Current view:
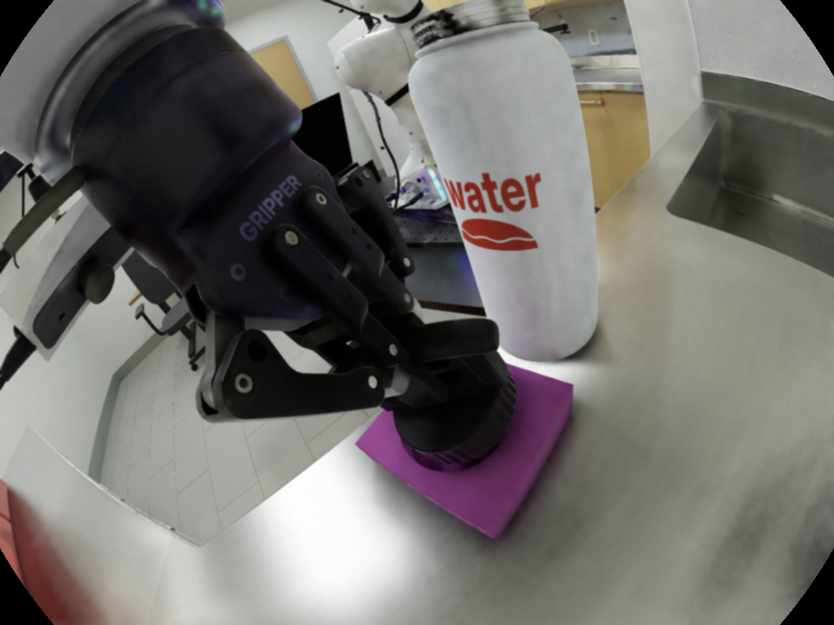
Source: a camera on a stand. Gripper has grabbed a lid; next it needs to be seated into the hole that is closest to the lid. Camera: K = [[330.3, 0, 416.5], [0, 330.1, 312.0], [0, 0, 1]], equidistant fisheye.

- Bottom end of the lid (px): (462, 408)
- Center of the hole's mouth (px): (453, 418)
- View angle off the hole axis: 33°
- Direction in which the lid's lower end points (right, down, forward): [0.59, 0.61, 0.53]
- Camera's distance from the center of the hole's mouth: 20.4 cm
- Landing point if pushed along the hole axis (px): (466, 416)
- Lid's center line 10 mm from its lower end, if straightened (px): (457, 399)

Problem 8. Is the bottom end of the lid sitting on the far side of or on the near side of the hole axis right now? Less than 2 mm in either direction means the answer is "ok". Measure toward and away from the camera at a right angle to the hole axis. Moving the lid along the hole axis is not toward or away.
Near side

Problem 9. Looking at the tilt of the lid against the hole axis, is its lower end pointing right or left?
Right

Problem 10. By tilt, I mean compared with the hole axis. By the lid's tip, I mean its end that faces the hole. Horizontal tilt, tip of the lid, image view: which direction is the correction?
Left
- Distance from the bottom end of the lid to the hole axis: 8.2 mm
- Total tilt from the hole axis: 16°
